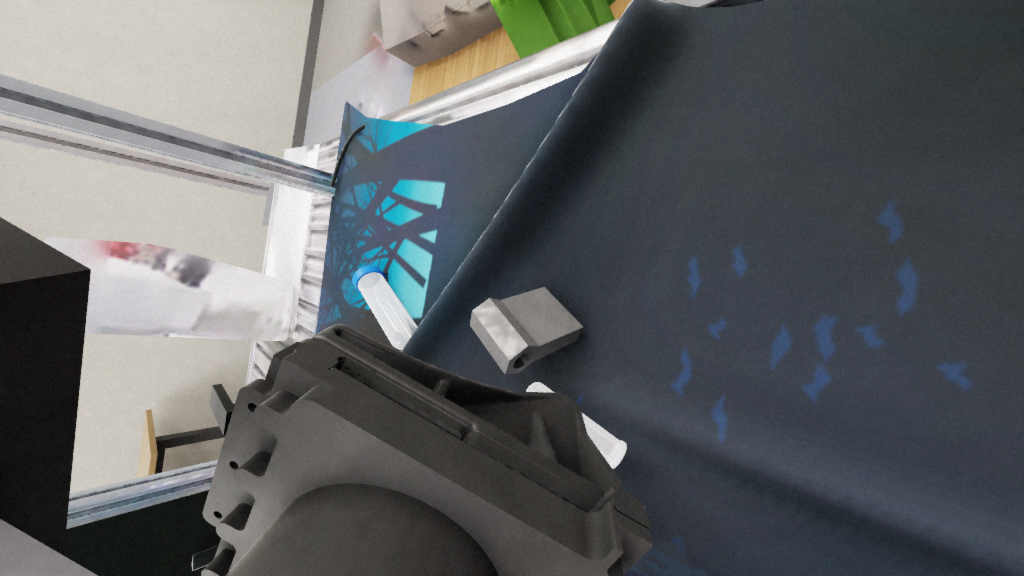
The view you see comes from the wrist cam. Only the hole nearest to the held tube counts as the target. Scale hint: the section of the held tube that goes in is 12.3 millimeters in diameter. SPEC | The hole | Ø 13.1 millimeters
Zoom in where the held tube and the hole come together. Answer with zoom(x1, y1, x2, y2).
zoom(470, 310, 640, 480)
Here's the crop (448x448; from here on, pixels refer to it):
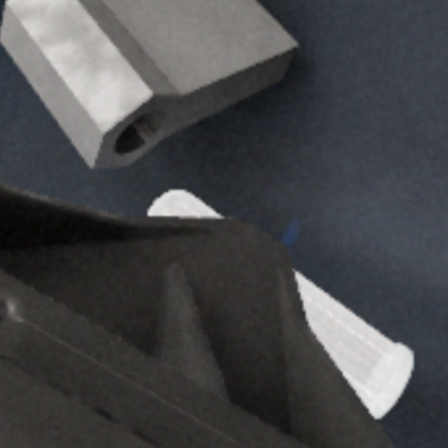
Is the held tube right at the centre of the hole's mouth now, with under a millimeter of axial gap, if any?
no
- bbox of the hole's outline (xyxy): [113, 110, 165, 154]
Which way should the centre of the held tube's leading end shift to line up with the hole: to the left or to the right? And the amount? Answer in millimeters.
6.8 mm right
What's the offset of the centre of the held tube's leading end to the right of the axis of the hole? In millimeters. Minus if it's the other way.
-6.8
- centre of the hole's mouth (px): x=140, y=132
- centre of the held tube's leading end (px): x=152, y=205
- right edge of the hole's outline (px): x=164, y=112
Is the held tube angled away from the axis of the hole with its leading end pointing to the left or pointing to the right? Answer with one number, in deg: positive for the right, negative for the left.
-17
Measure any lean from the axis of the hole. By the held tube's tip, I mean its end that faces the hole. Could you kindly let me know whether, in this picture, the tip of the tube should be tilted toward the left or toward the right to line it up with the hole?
The tip should be tilted toward the right.
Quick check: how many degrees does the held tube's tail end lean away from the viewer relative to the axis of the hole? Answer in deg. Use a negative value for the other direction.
+17
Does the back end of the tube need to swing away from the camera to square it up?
No
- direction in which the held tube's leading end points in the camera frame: [-0.81, -0.54, 0.23]
